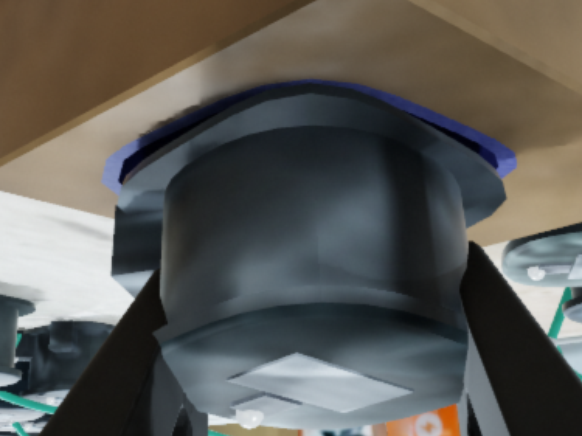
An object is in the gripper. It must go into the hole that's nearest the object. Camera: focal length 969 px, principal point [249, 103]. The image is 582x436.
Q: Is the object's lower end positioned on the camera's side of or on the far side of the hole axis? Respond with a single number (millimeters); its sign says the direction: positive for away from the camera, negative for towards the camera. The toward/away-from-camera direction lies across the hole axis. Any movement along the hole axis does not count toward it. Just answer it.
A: -3.8
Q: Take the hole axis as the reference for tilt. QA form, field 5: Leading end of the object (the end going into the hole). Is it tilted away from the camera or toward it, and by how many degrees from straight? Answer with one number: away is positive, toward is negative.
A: 9°
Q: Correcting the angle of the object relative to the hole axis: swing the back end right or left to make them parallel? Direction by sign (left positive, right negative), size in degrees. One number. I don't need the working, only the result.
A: 0
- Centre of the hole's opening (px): [298, 174]
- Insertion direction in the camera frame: [-0.01, -0.91, 0.42]
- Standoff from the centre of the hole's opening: 3.9 mm
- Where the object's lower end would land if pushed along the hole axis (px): [298, 162]
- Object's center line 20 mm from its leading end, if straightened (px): [307, 382]
